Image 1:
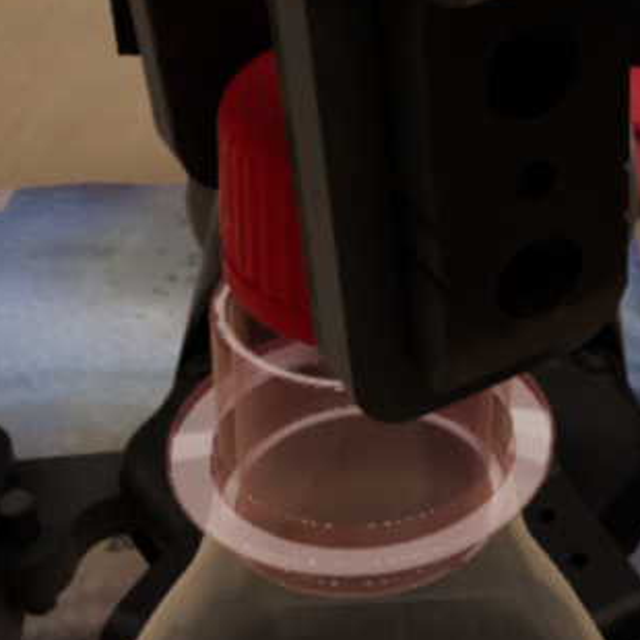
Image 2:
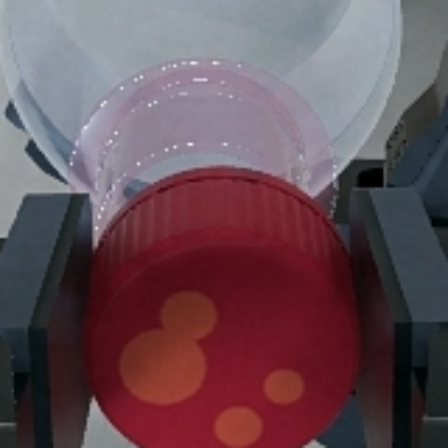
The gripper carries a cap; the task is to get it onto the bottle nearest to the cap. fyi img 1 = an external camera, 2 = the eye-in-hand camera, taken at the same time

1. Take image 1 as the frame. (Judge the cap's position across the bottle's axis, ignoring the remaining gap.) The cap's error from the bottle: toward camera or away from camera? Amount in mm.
Away from camera, 3.5 mm.
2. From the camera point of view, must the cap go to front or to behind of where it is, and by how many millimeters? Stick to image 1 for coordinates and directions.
To front, 3.5 mm
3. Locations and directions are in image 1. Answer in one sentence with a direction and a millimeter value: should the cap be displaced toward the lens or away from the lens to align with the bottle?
It should be displaced 3.5 mm toward the lens.
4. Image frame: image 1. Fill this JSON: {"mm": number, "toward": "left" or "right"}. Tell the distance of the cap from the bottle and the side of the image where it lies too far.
{"mm": 3.2, "toward": "right"}
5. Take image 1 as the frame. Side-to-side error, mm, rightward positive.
3.2 mm
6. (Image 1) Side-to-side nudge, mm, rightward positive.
-3.2 mm
